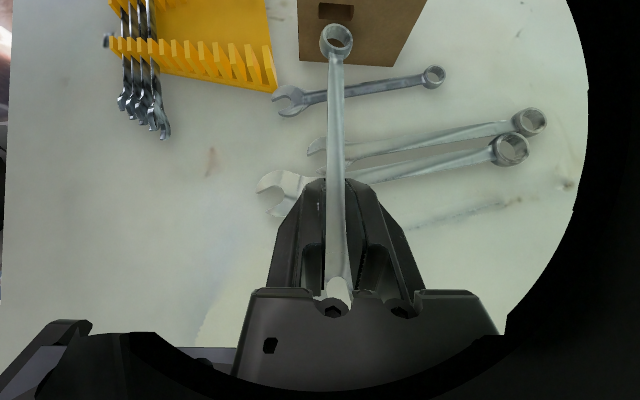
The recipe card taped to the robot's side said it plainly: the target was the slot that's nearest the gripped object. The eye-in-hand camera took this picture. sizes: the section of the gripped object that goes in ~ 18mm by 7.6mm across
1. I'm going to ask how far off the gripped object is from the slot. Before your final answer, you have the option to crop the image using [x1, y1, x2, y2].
[210, 0, 390, 180]
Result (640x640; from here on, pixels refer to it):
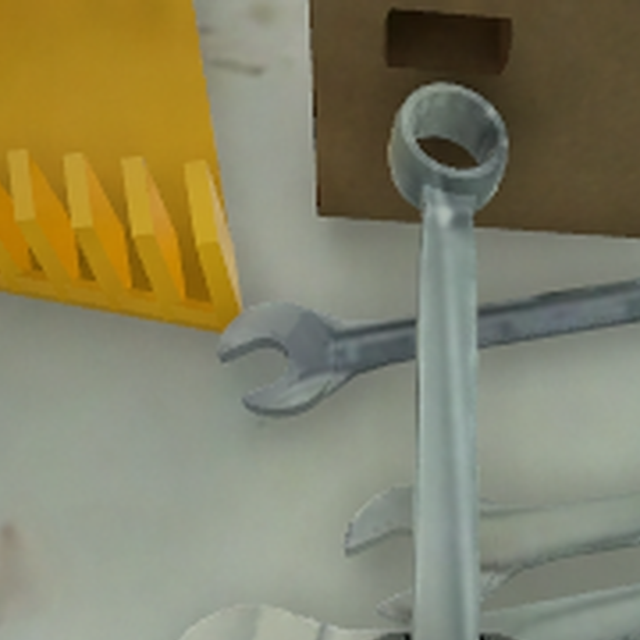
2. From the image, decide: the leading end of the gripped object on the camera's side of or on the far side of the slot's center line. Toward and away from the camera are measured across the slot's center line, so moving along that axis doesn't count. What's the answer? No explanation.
Far side
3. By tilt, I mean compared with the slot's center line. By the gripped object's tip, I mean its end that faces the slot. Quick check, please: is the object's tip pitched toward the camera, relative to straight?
No
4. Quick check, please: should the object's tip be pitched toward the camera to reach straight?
Yes
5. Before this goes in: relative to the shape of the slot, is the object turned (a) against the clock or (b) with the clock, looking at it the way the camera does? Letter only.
b
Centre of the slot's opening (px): [447, 43]
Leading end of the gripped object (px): [448, 104]
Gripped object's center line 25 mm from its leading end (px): [447, 242]
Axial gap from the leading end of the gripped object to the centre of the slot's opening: 3.9 mm
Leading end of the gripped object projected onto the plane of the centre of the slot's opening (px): [448, 82]
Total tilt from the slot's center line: 2.5°
